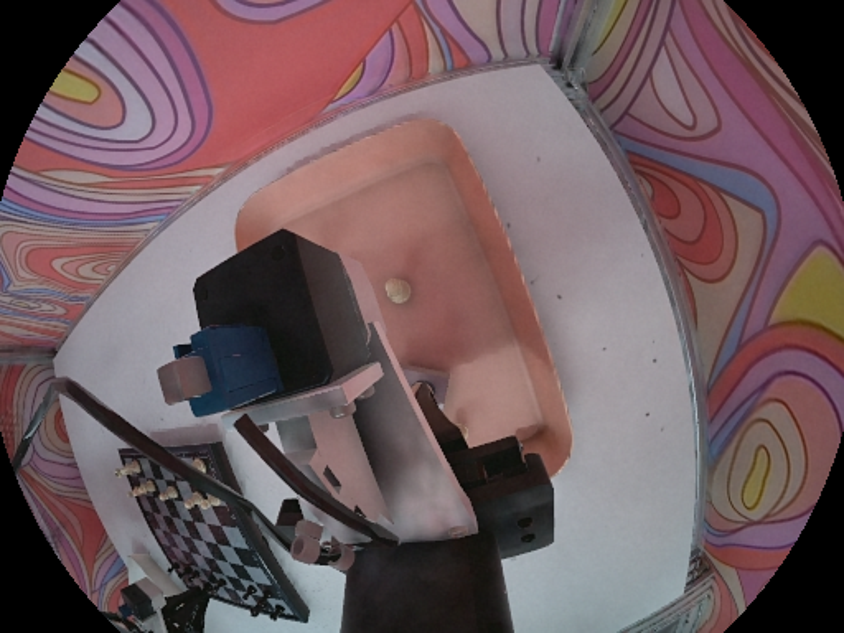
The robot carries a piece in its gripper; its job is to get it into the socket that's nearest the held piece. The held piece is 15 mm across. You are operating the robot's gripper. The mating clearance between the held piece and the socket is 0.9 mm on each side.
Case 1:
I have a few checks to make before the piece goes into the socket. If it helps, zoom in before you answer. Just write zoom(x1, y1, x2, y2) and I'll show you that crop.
zoom(330, 320, 500, 490)
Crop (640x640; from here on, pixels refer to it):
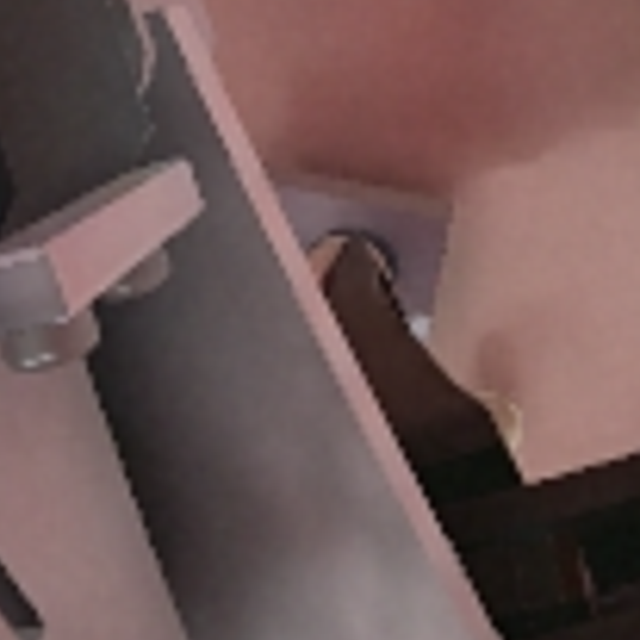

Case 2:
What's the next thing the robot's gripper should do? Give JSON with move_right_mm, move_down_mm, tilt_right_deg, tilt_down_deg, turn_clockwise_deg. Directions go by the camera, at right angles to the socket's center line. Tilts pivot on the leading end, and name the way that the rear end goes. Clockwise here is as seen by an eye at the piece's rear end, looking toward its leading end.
{"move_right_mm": 0.5, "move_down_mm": 0.2, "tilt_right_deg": 2, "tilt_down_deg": 0, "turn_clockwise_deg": 0}
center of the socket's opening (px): (352, 273)
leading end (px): (345, 277)
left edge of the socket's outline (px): (304, 272)
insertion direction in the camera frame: [0.11, 0.04, 0.99]
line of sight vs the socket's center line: 13 deg
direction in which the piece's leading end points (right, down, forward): [0.14, 0.04, 0.99]

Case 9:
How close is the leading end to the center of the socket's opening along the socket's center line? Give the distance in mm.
Can't tell exactly from nearly end-on: probably 0 to 10 mm. A side view would settle it.
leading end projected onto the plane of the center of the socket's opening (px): (349, 272)
